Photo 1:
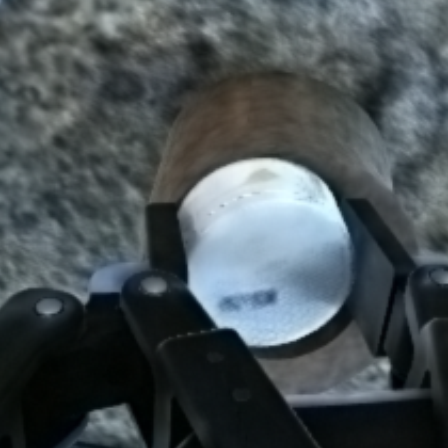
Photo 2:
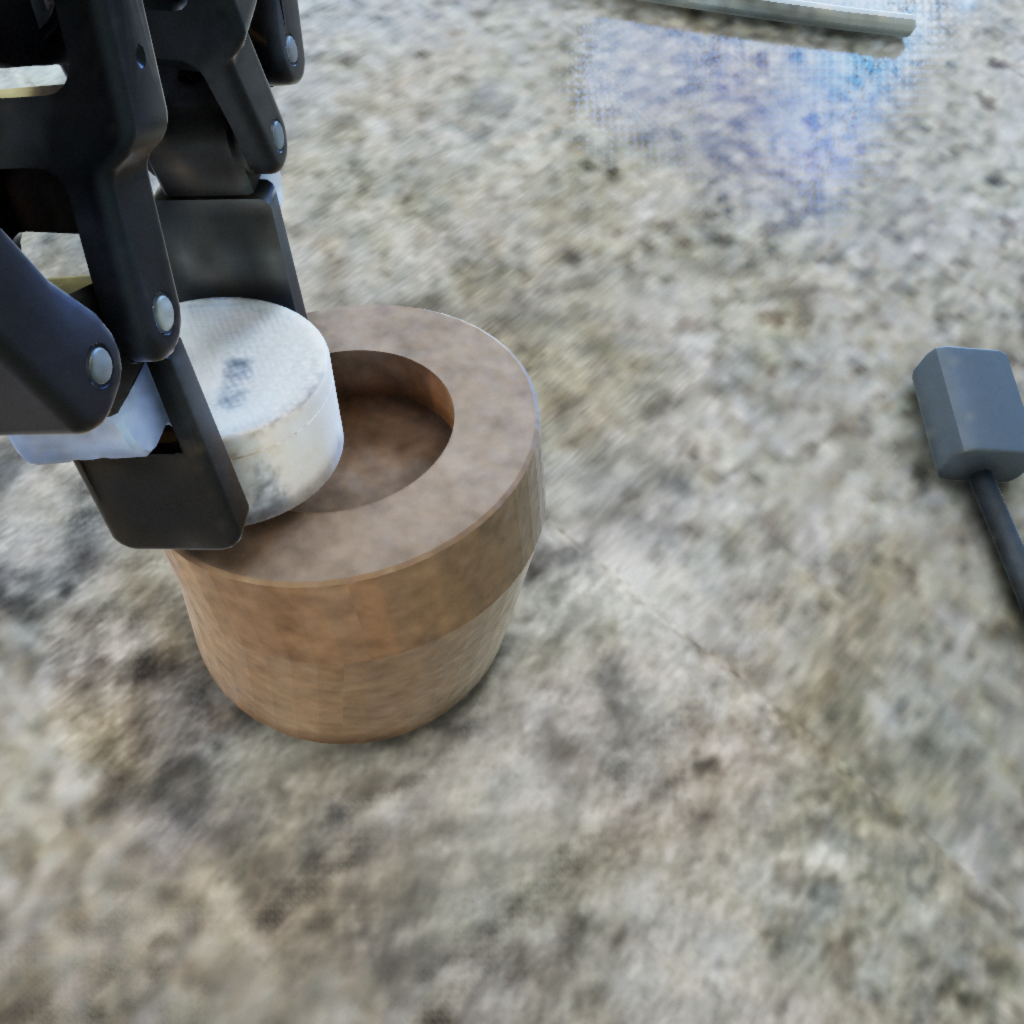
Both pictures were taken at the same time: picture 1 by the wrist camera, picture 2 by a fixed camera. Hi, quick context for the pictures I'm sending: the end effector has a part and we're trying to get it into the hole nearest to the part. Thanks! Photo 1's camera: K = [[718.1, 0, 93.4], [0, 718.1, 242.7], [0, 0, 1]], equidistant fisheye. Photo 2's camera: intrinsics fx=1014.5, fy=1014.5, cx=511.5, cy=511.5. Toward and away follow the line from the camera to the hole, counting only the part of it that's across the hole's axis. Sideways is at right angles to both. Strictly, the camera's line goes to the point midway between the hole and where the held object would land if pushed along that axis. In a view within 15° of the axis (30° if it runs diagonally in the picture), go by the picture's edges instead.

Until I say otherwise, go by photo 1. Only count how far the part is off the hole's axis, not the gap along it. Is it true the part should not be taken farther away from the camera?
No
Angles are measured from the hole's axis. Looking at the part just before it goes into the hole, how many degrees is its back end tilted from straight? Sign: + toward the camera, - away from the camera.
-6°
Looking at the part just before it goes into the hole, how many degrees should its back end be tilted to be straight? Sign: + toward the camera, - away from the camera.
+6°
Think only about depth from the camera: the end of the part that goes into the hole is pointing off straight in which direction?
Toward the camera
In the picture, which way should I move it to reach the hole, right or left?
right
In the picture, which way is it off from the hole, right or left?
left
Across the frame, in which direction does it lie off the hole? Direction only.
left
